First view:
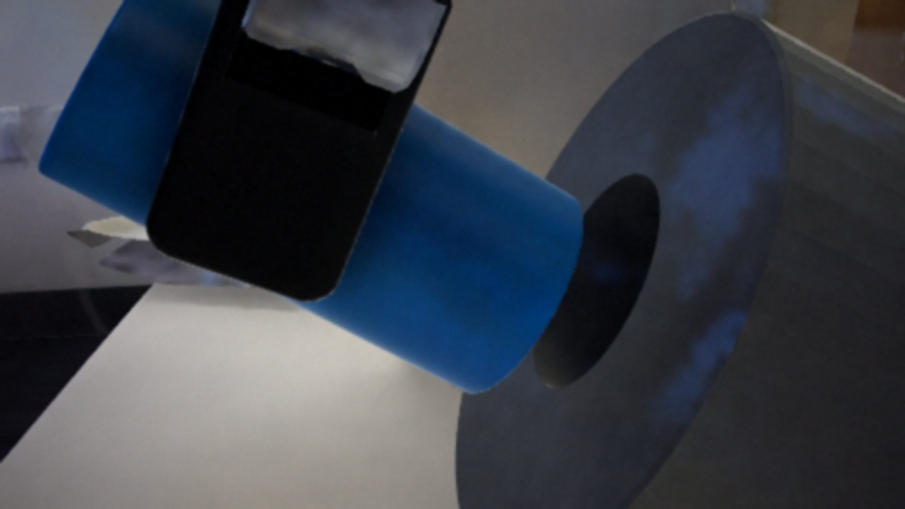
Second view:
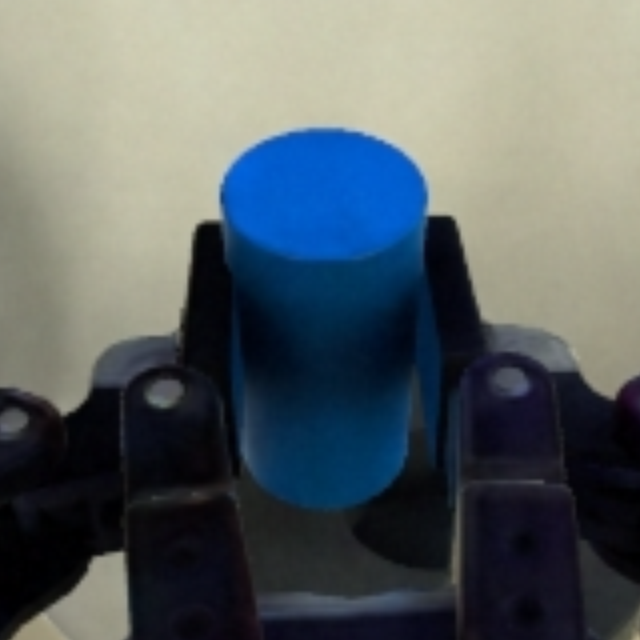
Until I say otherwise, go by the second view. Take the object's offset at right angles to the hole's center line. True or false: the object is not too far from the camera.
True
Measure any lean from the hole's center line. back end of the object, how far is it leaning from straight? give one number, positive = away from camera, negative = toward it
-5°
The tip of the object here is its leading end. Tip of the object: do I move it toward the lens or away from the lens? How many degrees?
Toward the lens, 5°
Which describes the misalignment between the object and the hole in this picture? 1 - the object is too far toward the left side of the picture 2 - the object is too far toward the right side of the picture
1
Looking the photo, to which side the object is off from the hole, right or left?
Left
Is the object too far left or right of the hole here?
left
